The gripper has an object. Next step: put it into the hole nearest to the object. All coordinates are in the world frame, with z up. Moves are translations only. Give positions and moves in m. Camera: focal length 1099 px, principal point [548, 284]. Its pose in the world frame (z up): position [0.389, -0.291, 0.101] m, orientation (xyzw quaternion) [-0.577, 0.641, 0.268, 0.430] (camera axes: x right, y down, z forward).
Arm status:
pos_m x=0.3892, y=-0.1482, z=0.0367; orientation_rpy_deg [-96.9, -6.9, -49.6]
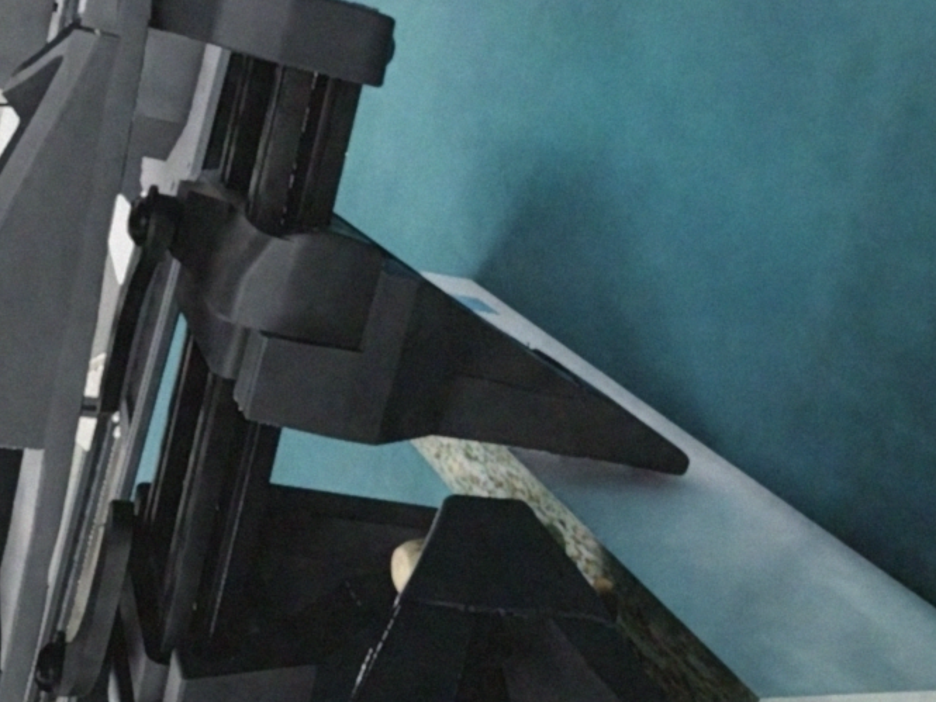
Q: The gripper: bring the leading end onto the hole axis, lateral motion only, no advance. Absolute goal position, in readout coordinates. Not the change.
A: x=0.3810, y=-0.1483, z=0.0367
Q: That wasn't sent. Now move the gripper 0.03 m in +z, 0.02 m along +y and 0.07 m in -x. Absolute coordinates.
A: x=0.3192, y=-0.1282, z=0.0667
